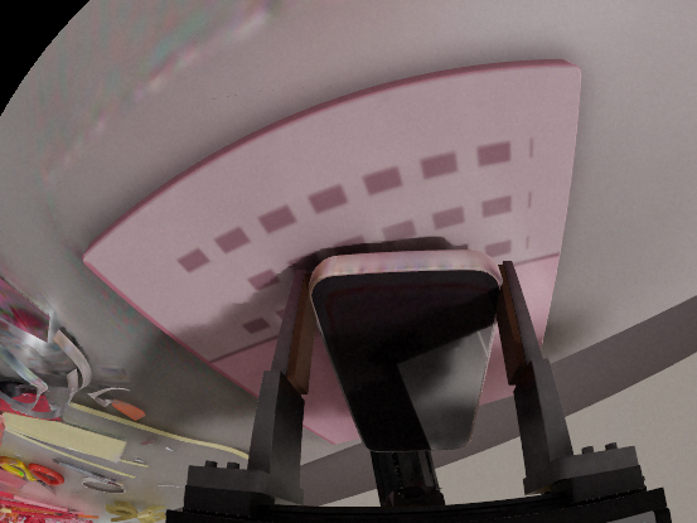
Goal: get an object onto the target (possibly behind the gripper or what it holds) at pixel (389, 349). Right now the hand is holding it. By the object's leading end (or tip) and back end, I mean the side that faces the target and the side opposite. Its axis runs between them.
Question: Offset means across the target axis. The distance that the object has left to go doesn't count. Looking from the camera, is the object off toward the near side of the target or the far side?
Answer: Near side

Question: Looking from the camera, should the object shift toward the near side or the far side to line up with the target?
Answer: Far side

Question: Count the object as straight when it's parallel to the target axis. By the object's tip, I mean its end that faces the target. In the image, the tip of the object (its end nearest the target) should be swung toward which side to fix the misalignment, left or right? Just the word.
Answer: left

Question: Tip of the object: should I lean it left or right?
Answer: Left.

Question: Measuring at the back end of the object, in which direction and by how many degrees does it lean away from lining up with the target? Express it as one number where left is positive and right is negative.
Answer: +9.6°

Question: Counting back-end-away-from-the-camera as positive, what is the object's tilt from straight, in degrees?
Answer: -8.5 degrees

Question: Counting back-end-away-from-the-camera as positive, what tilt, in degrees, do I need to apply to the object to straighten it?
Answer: 8.5 degrees

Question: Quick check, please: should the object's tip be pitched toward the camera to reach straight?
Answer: Yes

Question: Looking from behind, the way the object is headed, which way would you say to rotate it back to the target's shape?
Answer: Counterclockwise.

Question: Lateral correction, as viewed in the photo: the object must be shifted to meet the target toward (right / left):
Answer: Left

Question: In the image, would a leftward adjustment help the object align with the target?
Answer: Yes

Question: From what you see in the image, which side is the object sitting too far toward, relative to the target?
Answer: The right
